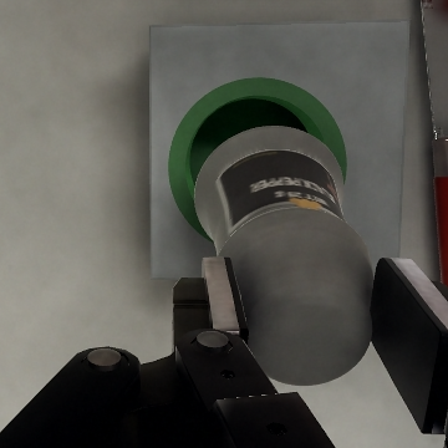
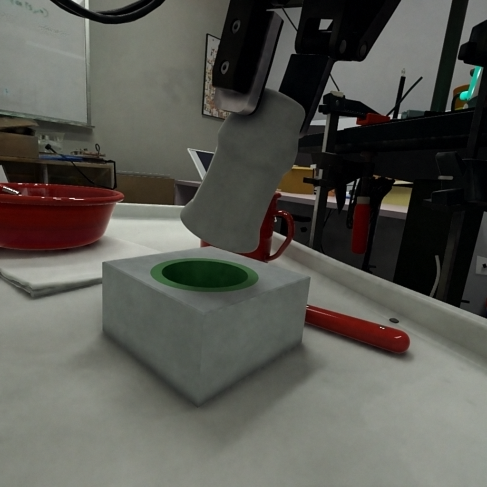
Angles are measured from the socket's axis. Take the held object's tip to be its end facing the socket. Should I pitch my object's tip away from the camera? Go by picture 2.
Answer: No.
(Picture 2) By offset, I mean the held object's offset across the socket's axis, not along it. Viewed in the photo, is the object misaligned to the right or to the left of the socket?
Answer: Right
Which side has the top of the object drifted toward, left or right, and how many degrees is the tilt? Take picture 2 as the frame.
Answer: Right, 18°
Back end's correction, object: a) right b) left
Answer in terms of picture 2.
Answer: b
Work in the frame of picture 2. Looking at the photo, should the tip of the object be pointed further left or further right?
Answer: It should be pointed further right.
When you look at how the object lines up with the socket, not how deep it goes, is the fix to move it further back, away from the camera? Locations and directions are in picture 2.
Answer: Yes
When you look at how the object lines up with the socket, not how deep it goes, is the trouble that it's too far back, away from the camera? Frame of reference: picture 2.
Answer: No
